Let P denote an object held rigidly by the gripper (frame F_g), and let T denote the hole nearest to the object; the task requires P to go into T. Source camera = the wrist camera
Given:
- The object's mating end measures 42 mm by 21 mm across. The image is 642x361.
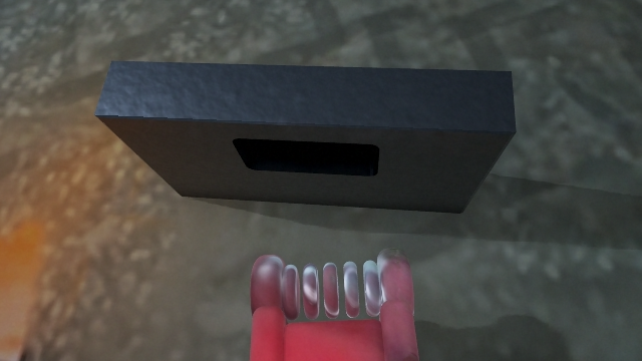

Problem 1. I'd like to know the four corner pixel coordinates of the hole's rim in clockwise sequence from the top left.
(229, 138), (380, 144), (377, 176), (248, 169)
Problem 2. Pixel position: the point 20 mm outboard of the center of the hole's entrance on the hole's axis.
(301, 218)
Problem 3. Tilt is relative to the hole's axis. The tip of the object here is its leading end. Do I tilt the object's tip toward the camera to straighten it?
Yes.
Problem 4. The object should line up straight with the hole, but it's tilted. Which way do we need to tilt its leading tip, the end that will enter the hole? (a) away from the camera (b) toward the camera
b
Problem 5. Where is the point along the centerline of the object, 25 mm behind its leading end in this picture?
(334, 344)
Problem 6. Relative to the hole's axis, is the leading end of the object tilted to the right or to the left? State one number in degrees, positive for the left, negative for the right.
+6.1
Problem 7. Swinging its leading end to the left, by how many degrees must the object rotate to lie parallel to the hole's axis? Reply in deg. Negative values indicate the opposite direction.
-6.1
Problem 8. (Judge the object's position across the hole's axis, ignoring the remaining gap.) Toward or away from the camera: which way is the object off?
Toward the camera
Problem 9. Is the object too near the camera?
Yes
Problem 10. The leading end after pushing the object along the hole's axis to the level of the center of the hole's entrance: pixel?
(339, 157)
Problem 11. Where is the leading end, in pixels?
(330, 254)
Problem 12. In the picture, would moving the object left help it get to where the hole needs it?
Yes
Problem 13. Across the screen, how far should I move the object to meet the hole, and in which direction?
9.7 mm to the left
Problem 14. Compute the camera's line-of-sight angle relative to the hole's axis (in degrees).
65.6 deg
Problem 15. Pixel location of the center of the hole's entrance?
(307, 158)
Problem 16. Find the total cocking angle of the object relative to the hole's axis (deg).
14.0 deg
